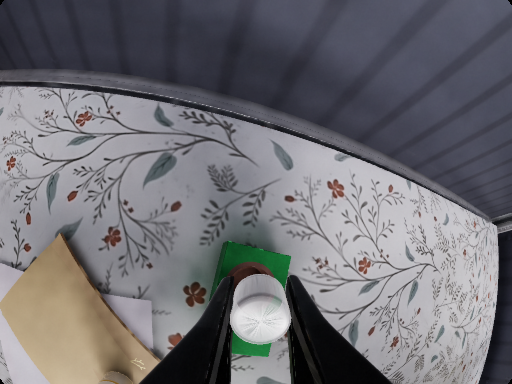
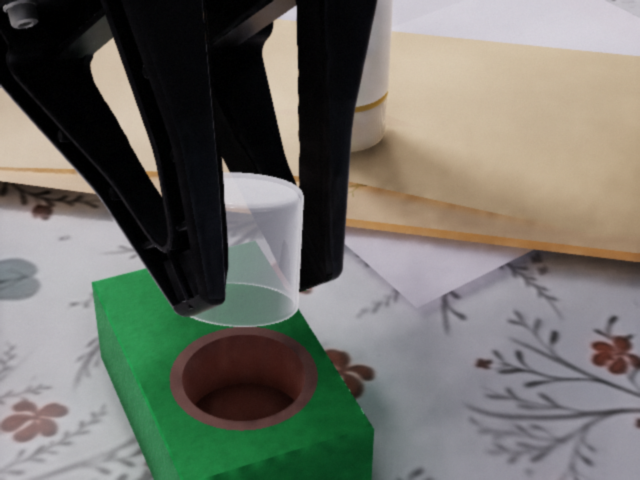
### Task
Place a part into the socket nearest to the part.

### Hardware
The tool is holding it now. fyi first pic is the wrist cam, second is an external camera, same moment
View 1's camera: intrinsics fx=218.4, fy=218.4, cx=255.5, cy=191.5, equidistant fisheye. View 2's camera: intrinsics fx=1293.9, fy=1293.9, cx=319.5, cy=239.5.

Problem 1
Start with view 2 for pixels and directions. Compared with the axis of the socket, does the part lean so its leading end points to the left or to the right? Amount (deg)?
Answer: left, 5°

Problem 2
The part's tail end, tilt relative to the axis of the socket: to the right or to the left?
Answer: right

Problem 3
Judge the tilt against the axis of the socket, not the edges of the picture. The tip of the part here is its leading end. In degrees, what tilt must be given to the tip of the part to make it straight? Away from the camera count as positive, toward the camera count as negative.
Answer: +20°

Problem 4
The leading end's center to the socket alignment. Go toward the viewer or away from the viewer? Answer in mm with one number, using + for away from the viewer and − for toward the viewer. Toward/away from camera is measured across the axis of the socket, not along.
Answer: -2.0
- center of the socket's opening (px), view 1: (250, 288)
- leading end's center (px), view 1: (259, 297)
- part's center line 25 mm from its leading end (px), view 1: (260, 321)
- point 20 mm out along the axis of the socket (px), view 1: (260, 293)
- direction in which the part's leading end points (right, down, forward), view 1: [0.00, 0.05, 1.00]
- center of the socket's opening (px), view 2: (243, 376)
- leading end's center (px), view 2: (236, 303)
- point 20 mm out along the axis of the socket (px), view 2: (241, 307)
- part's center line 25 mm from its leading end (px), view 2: (242, 189)
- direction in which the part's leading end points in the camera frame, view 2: [-0.07, 0.95, 0.31]
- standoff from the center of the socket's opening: 19.3 mm
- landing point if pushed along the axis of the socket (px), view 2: (238, 370)
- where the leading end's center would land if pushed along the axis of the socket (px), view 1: (250, 291)
